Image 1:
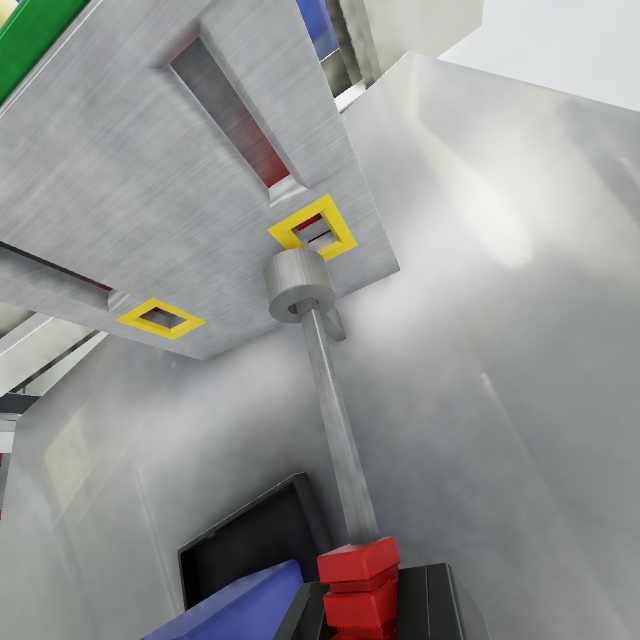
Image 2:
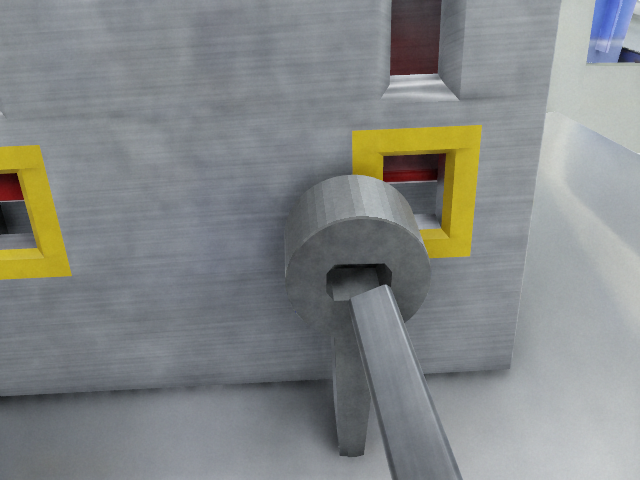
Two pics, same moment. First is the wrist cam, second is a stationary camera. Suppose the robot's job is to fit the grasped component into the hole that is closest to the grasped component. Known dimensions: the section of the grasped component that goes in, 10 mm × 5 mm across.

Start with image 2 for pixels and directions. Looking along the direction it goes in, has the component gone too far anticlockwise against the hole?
Yes

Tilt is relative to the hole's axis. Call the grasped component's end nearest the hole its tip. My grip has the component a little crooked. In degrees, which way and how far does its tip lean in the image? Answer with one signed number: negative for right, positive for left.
3.0°

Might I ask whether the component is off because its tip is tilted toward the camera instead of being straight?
No

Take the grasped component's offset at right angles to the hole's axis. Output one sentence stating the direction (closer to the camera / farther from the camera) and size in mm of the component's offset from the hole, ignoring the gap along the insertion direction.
The component is 0.9 mm farther from the camera.

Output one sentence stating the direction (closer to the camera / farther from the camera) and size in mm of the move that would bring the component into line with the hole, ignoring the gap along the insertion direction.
Move it 0.9 mm closer to the camera.

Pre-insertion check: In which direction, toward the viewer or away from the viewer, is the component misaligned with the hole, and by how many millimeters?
Away from the viewer, 0.9 mm

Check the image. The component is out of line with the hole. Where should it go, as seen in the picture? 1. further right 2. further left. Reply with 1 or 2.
2

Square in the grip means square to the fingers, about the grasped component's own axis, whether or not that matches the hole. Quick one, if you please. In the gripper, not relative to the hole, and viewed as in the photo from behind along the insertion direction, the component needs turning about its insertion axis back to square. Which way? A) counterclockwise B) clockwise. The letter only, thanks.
B
